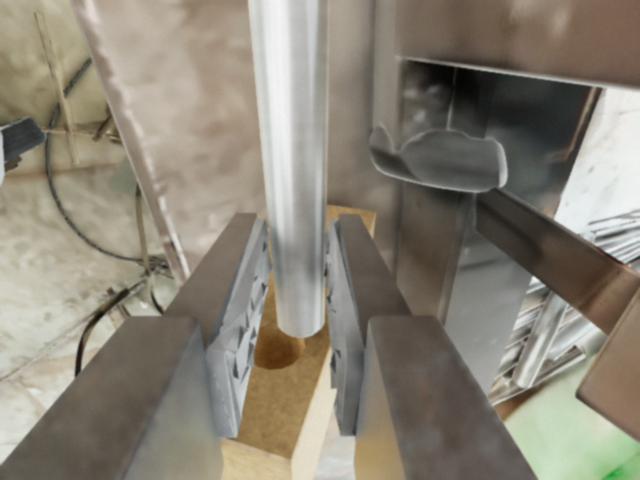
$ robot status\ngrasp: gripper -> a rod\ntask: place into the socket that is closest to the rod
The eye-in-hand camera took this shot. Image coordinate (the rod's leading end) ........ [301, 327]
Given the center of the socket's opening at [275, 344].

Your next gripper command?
Swing the rod's back end 13° to the near side, pivoting on its leading end. Shift the rod 6.6 mm left and 3.3 mm to the far side. Then guide it straight in.
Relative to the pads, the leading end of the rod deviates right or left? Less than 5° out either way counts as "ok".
ok
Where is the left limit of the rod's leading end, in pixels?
[277, 329]
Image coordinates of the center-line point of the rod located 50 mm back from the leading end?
[293, 103]
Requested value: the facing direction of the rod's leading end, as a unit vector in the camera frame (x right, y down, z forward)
[0.01, 0.95, 0.32]
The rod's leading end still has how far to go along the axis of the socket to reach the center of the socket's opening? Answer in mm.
9.1 mm
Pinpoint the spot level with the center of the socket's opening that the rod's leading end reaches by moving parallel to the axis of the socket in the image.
[301, 352]
